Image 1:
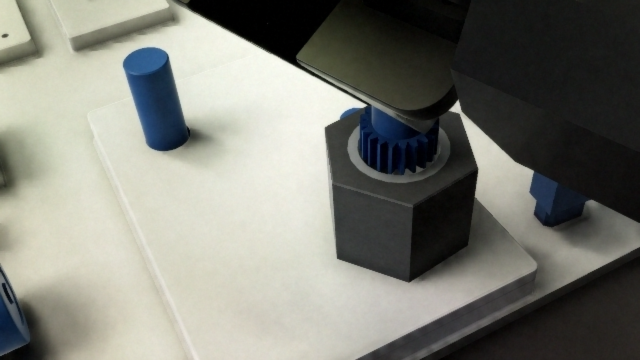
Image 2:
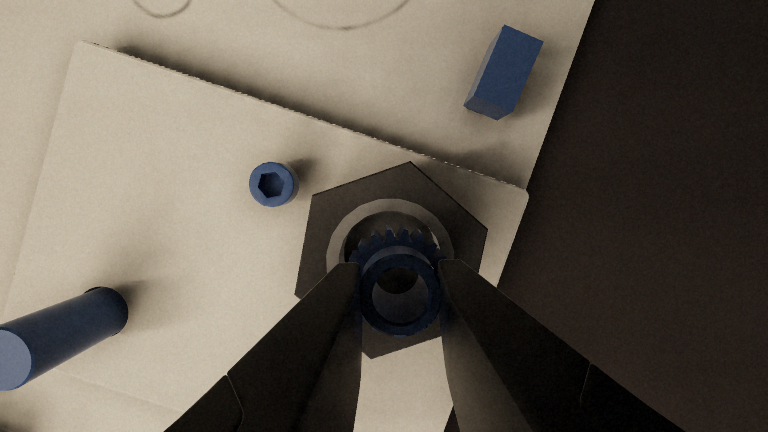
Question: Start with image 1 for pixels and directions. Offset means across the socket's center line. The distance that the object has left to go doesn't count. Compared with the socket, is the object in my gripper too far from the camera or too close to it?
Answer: It's too close to the camera.

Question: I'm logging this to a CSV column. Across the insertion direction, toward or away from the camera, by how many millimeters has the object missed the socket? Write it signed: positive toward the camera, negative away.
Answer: 2.3

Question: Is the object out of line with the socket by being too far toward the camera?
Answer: Yes
